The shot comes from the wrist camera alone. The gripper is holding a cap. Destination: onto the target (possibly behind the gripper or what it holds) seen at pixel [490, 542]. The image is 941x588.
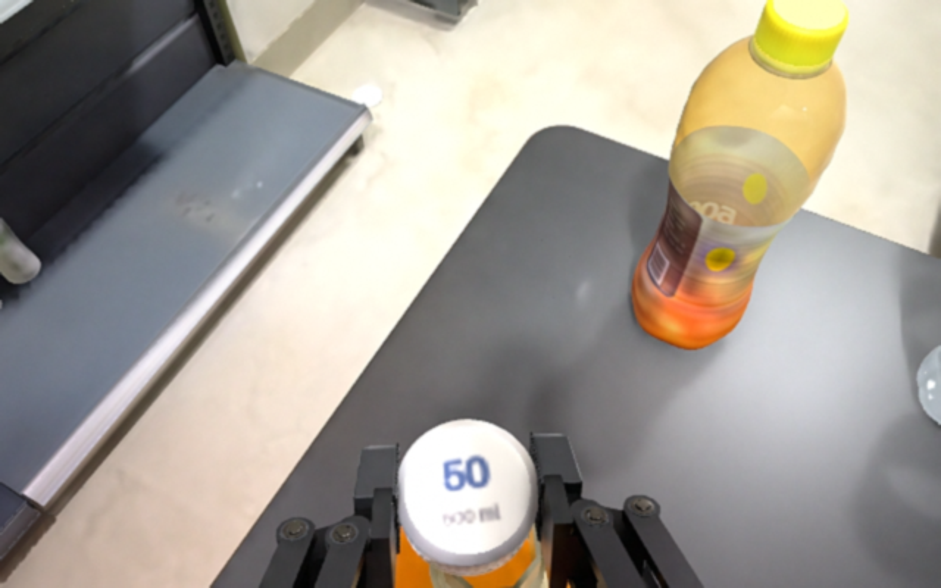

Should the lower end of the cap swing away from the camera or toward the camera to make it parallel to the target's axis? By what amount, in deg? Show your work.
If it were straight, the cap would be seen about 18° from end-on
It's seen about 10° from end-on
Its top leans 18 - 10 = 8° toward the camera, so its lower end points away from the camera
=> Toward, 8°

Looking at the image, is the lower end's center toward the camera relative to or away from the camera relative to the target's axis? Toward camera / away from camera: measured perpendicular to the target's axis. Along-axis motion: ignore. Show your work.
Lower end at (466, 505), target at (490, 542)
Gap along the axis ≈ 11.6 mm
Pushed straight on, it lands at (468, 519)
Its miss has a component of 23.1 px away from the camera
Scale that way ≈ 3.98 px/mm
Offset = 23.1 / 3.98 = 5.8 mm
=> Away

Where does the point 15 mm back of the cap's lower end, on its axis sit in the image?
(467, 493)
